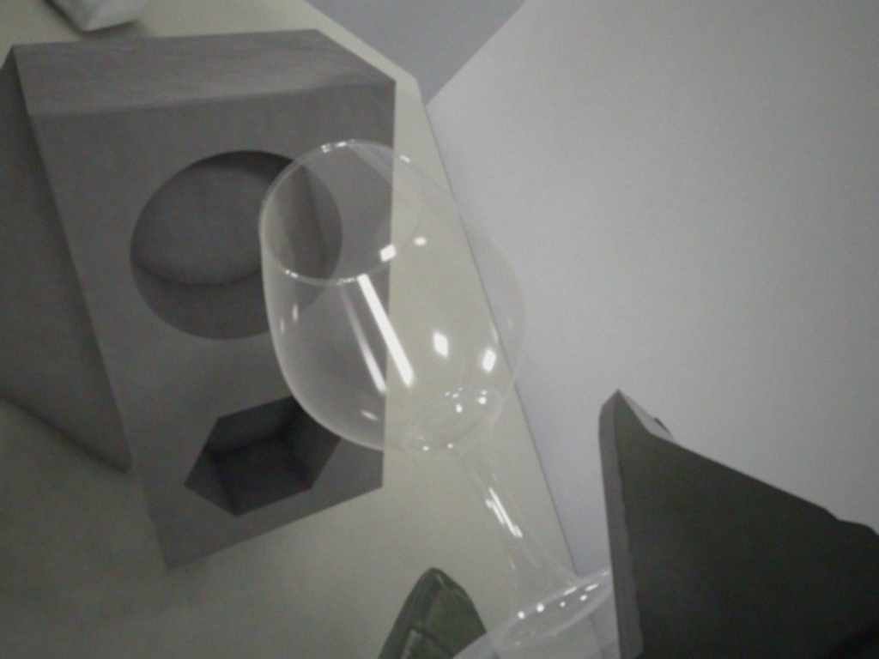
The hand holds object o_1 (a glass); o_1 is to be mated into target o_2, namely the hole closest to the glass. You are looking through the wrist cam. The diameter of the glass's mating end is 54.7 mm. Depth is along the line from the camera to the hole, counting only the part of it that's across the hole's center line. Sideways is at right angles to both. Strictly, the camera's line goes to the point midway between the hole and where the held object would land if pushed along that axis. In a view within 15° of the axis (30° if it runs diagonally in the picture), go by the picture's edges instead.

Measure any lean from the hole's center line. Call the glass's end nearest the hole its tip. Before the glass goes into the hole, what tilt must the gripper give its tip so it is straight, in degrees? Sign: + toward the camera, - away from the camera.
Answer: -4.9°
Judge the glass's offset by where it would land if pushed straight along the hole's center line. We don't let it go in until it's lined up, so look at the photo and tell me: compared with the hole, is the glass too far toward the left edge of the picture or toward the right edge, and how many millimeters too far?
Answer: Toward the right edge, 26.6 mm
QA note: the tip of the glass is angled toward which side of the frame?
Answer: Right
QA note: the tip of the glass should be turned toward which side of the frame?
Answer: Left
